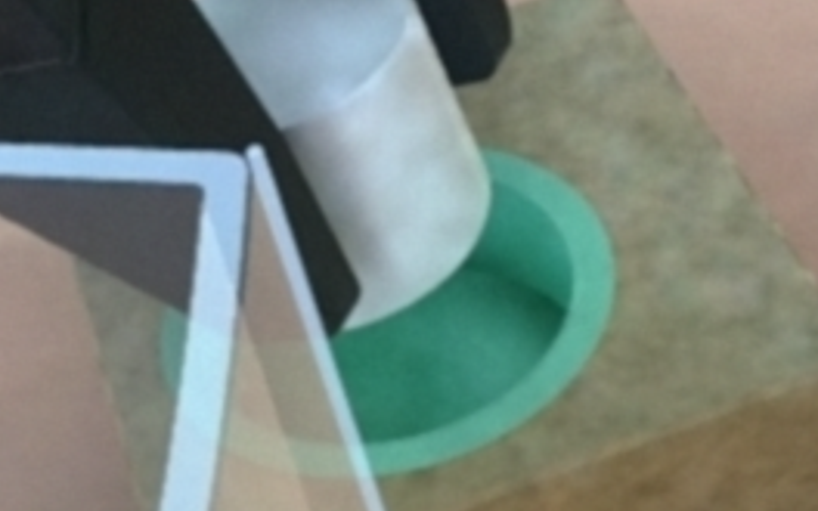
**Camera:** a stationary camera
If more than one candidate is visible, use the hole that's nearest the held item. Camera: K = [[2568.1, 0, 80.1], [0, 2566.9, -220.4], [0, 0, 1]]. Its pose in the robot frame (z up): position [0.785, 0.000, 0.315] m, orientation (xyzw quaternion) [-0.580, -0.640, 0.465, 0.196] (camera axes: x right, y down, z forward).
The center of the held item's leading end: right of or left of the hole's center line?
Left
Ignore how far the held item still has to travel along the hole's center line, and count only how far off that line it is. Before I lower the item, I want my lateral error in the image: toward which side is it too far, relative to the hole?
The left.
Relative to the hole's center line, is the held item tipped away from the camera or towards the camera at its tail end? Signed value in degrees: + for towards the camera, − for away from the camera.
-3
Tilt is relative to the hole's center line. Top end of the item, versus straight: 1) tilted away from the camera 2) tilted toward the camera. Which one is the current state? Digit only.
1
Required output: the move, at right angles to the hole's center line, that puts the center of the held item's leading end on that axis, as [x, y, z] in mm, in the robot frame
[3.7, 2.7, 0.0]
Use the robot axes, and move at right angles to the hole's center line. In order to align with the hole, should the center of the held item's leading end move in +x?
Yes
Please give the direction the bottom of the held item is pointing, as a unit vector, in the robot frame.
[0.02, 0.08, -1.00]
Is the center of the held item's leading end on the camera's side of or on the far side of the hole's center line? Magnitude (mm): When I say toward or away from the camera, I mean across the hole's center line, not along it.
Far side, 4.5 mm
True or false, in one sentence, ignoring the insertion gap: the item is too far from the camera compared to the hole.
True, it is too far from the camera.
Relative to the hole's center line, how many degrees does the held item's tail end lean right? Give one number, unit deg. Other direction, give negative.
-4
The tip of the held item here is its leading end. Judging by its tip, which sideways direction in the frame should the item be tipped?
Left
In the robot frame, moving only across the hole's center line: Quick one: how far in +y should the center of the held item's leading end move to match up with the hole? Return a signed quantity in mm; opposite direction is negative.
+2.7
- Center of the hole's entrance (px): [382, 299]
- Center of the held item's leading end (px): [344, 227]
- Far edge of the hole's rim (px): [344, 181]
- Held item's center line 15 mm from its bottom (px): [279, 75]
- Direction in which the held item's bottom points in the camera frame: [0.36, 0.82, 0.44]
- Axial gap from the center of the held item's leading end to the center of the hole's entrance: 3.9 mm
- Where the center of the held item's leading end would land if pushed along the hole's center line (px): [356, 265]
